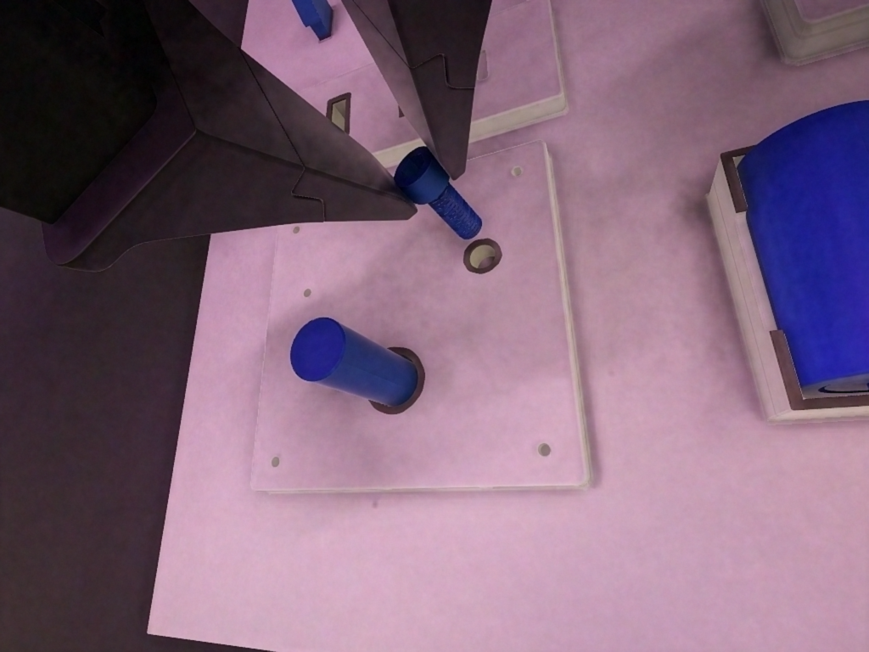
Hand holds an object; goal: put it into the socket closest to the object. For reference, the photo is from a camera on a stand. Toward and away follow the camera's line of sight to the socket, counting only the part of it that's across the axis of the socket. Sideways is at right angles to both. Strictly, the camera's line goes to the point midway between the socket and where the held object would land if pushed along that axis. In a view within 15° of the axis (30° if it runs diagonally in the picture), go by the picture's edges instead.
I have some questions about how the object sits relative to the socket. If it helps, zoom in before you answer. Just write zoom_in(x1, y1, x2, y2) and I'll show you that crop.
zoom_in(390, 150, 530, 290)
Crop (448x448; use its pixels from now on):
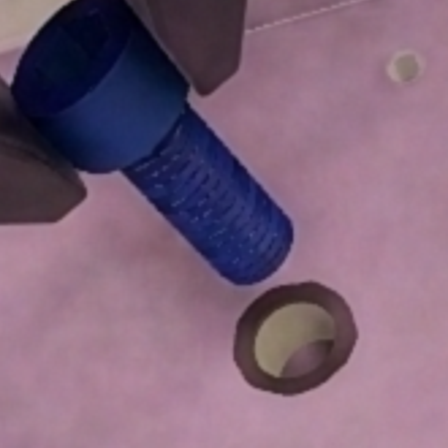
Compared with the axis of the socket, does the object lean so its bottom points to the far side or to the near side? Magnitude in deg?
14.6° to the near side
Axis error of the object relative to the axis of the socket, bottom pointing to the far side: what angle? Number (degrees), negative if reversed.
-14.6
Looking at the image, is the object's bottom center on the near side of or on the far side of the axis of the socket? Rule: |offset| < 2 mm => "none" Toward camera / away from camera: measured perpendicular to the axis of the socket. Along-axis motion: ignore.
far side
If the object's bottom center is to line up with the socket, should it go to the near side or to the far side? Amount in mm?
2 mm to the near side
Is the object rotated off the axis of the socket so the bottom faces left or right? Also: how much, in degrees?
9.0° right
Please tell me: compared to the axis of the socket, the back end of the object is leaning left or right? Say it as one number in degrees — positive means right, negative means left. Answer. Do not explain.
-9.0
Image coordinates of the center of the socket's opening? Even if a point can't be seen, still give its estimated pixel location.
[293, 338]
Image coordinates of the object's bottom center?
[257, 249]
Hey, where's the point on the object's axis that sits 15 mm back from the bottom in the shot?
[164, 154]
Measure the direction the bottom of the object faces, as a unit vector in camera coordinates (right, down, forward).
[0.59, 0.40, 0.70]
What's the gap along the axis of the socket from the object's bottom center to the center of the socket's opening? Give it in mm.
13 mm
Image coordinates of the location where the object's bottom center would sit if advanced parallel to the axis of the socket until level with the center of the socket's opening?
[295, 311]
